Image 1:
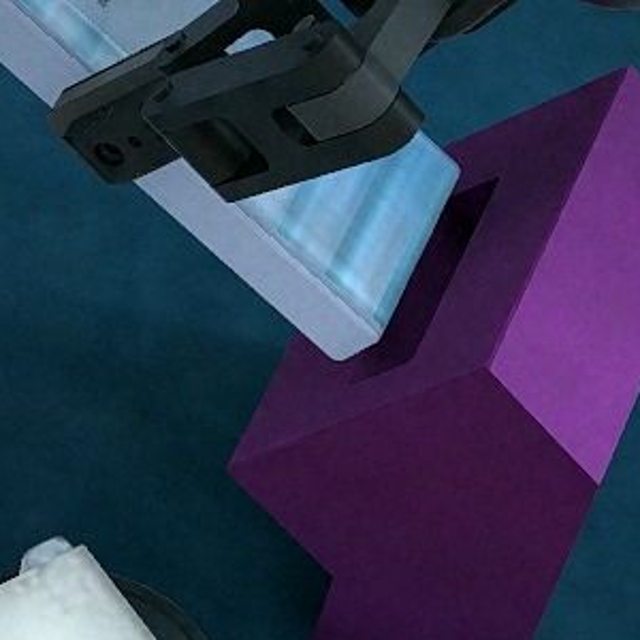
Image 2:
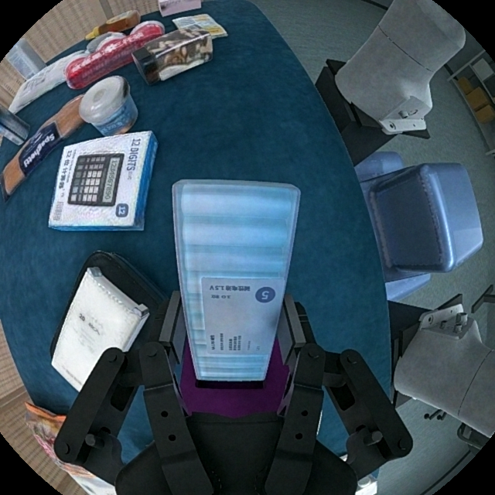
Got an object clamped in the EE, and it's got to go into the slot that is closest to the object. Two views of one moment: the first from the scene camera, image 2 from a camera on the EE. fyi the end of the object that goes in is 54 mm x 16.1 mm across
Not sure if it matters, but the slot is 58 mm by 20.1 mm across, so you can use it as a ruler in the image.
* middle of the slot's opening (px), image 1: (425, 279)
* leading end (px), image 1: (402, 266)
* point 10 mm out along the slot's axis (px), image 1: (395, 247)
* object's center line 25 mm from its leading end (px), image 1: (320, 190)
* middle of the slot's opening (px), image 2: (230, 378)
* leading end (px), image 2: (230, 373)
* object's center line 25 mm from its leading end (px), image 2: (231, 357)
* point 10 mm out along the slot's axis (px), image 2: (230, 373)
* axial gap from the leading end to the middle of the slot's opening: 5 mm
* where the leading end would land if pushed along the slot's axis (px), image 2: (230, 376)
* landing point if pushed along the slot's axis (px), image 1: (417, 282)
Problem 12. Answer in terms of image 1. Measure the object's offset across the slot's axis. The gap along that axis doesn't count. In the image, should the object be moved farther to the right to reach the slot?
Yes
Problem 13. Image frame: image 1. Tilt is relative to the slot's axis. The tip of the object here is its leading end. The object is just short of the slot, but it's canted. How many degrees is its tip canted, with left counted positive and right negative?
-3°
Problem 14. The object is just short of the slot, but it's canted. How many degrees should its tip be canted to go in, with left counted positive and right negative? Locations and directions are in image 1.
+3°
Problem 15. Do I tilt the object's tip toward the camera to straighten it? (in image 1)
No.
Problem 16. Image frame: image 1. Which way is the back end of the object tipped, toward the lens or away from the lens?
Away from the lens
